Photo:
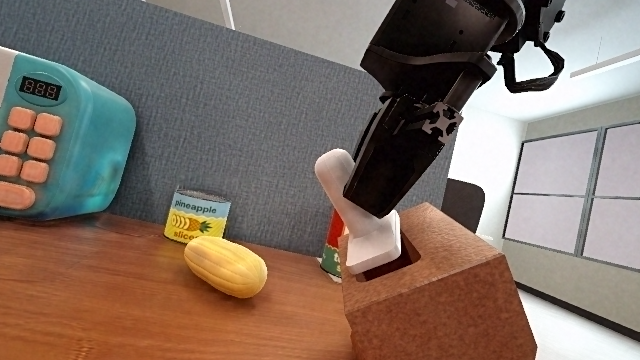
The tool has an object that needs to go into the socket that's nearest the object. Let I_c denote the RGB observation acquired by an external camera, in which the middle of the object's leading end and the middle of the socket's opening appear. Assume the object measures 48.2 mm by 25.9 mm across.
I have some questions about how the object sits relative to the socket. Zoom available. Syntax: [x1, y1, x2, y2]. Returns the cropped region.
[280, 80, 520, 320]
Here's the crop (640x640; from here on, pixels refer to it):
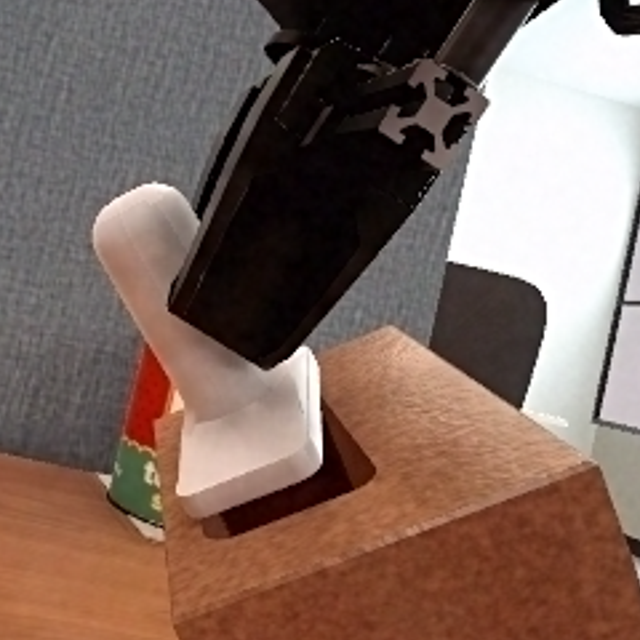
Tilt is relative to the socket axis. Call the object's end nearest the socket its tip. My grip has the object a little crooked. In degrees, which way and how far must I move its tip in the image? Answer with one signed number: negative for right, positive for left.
7°
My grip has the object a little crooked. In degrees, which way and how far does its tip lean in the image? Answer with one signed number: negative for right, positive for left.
-7°
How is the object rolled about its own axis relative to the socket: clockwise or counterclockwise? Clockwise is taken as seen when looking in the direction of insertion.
Clockwise
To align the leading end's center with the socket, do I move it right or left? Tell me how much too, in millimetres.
Left, 0.4 mm
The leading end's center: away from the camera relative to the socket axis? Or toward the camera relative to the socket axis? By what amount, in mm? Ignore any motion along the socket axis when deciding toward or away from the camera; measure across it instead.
Away, 0.6 mm
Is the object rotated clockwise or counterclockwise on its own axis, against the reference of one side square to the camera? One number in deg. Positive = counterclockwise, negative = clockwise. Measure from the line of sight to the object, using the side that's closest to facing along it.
-16
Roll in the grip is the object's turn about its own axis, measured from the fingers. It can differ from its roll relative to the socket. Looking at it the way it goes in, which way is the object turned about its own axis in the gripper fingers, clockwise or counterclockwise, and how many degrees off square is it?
16° clockwise
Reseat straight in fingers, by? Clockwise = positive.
-16°
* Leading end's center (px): [261, 433]
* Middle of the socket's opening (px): [264, 447]
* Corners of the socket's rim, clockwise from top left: [182, 426], [306, 376], [385, 478], [205, 547]
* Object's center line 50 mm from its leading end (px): [133, 212]
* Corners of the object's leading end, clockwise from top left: [216, 405], [319, 360], [325, 474], [185, 527]
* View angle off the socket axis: 65 degrees
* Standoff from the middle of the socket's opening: 2.7 mm
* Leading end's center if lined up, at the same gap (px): [259, 435]
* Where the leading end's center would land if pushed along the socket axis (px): [266, 445]
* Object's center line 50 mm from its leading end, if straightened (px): [161, 199]
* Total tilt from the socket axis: 7 degrees
